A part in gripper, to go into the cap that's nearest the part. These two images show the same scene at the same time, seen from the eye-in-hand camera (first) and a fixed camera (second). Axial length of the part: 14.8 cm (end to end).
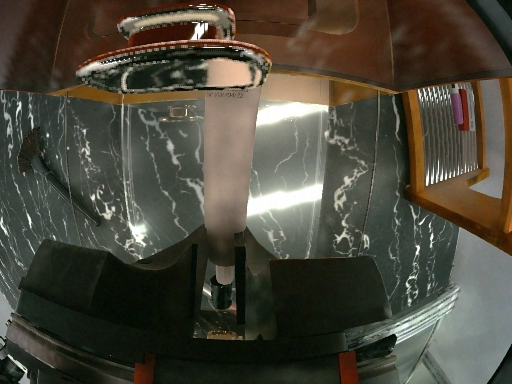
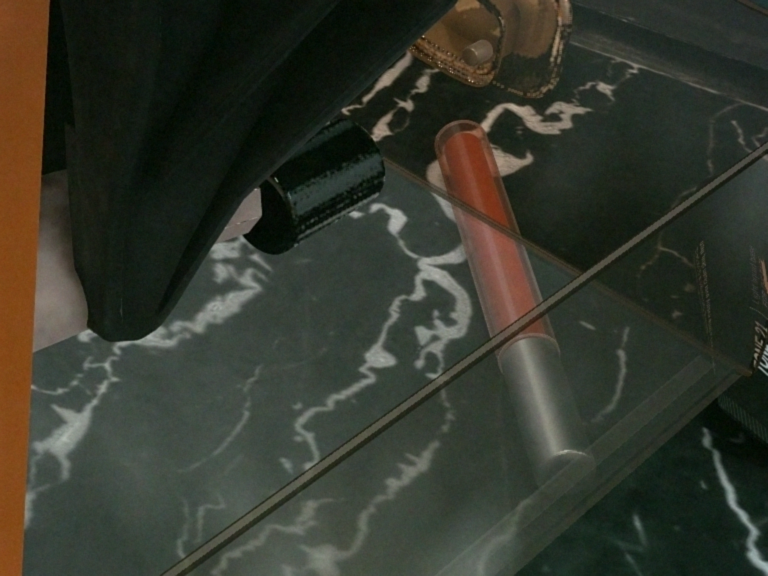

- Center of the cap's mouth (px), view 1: [221, 280]
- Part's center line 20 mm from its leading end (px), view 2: [153, 223]
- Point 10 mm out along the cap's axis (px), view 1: [221, 269]
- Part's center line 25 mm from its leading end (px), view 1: [224, 253]

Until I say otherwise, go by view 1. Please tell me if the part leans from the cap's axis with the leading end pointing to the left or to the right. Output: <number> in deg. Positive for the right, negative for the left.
0
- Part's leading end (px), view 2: [235, 197]
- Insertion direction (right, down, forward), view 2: [0.65, -0.40, 0.65]

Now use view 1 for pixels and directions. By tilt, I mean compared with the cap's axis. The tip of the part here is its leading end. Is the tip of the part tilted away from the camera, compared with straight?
Yes

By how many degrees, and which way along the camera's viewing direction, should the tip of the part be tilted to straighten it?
10° toward the camera
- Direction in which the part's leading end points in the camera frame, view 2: [0.62, -0.25, 0.74]
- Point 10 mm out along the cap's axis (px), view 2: [220, 232]
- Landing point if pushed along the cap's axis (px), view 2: [249, 189]
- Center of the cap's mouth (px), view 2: [259, 210]
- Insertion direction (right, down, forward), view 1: [-0.06, 0.97, 0.23]

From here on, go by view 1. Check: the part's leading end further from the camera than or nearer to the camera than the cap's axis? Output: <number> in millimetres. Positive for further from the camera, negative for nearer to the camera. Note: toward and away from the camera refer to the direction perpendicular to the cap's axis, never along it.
-3

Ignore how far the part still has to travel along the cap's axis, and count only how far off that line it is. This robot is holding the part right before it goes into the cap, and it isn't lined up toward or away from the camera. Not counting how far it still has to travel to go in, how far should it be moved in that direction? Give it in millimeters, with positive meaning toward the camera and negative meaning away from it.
-3 mm
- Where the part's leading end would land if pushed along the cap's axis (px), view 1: [224, 282]
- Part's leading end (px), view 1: [224, 278]

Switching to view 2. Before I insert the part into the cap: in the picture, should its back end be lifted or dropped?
Dropped

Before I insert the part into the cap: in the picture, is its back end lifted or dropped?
Lifted
